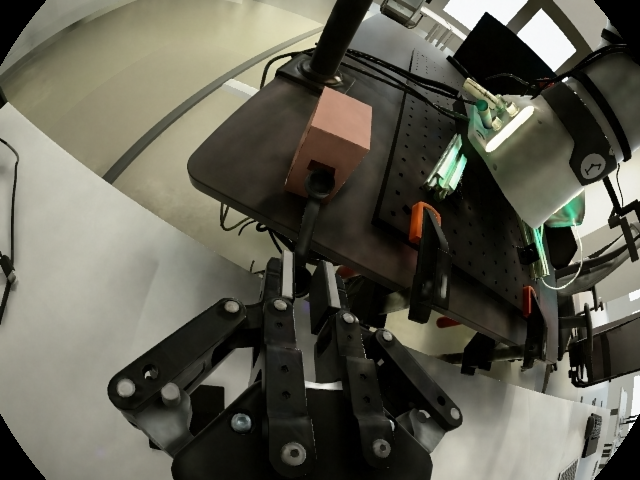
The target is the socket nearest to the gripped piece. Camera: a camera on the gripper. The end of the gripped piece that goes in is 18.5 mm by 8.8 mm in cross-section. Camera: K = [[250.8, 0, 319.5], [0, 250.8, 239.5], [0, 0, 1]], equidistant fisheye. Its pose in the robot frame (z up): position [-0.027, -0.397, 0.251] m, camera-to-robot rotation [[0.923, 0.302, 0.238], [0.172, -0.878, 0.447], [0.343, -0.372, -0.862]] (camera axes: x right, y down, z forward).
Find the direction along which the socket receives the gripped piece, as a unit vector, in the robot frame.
[0.00, 1.00, 0.00]

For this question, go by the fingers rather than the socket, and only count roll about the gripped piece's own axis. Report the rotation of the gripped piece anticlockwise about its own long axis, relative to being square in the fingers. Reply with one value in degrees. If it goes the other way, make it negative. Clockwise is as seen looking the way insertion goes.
-1.0

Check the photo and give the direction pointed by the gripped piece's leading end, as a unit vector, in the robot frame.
[-0.05, 0.97, 0.25]

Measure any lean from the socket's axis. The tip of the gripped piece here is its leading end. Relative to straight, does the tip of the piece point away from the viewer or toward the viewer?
toward

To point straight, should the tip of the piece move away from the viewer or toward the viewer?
away

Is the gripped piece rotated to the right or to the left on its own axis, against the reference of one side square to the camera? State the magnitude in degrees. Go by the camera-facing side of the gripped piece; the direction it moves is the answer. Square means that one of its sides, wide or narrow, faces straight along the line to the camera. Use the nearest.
14.4 degrees right

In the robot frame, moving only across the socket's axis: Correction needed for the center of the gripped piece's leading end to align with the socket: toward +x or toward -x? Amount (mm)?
0.0 mm
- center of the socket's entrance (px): (322,169)
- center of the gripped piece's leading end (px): (322,171)
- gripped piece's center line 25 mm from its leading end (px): (314,205)
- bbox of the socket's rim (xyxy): [306, 159, 339, 179]
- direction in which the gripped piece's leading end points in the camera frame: [0.21, -0.96, 0.21]
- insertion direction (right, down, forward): [0.17, -0.88, 0.45]
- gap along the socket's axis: 1.5 mm
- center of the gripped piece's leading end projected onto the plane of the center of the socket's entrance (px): (322,169)
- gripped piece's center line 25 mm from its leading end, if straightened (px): (315,200)
